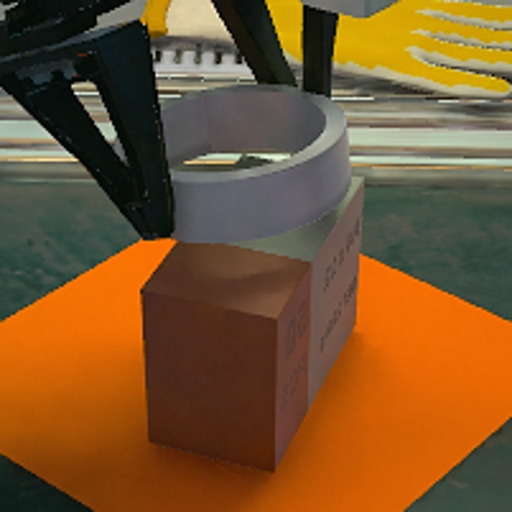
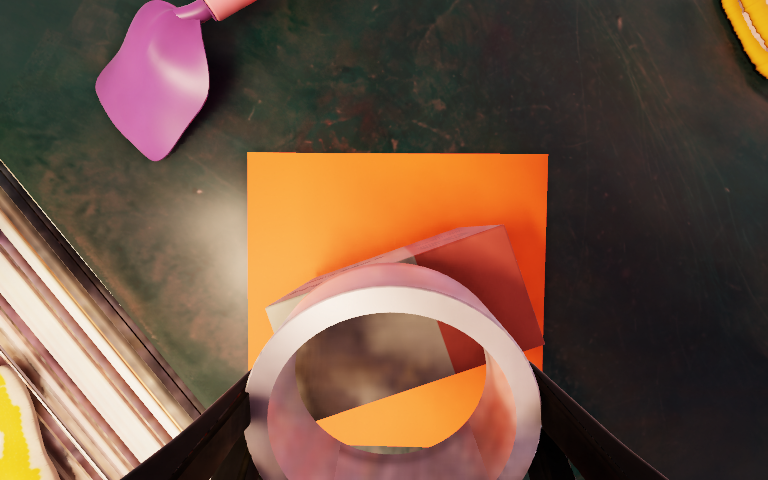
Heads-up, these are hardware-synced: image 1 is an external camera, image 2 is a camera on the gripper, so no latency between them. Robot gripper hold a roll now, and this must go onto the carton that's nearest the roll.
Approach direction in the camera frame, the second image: [0.02, -0.03, 1.00]
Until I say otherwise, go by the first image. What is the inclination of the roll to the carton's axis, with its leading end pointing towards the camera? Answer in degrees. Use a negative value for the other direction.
5
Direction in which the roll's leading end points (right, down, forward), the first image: [0.09, 0.80, 0.59]
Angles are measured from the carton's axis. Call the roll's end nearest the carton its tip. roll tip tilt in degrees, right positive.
7
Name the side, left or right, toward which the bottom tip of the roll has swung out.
right
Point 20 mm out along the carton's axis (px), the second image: [407, 347]
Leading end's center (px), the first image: [237, 189]
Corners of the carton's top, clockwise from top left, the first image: [241, 152], [366, 176], [277, 319], [137, 288]
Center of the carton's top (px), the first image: [258, 229]
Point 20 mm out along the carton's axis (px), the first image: [258, 182]
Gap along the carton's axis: 9 mm
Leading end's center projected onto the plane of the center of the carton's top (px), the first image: [237, 210]
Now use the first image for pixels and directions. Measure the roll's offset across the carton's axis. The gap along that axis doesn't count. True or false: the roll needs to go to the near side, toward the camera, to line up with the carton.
True
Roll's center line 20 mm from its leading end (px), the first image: [230, 140]
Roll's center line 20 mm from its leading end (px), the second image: [391, 417]
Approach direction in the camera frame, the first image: [-0.03, 0.75, 0.66]
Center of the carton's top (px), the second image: [404, 326]
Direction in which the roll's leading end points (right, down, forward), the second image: [0.01, -0.17, 0.98]
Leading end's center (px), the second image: [390, 373]
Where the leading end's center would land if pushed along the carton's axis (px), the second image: [390, 362]
